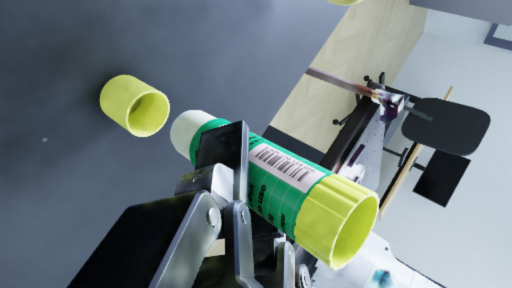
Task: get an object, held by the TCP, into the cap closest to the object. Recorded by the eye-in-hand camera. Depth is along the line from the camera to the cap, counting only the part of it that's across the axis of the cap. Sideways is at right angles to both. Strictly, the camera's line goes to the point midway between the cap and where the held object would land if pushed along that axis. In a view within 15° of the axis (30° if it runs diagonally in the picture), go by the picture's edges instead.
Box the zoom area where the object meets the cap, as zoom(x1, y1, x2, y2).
zoom(100, 38, 350, 288)
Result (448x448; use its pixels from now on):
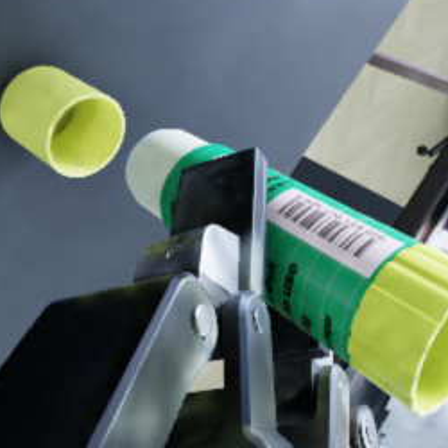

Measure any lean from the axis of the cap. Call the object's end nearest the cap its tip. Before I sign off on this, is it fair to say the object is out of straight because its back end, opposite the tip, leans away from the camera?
No

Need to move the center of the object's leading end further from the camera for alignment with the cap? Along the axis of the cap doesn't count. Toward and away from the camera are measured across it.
no

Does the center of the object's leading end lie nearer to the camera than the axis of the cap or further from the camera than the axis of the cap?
further
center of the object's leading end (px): (159, 165)
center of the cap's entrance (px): (87, 136)
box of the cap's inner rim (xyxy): [50, 98, 121, 173]
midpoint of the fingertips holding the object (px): (259, 202)
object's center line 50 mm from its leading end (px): (260, 227)
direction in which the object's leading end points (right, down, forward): [-0.67, -0.35, 0.65]
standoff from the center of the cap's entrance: 28.2 mm
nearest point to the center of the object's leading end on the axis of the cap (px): (142, 171)
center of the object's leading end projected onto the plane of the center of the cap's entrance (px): (105, 132)
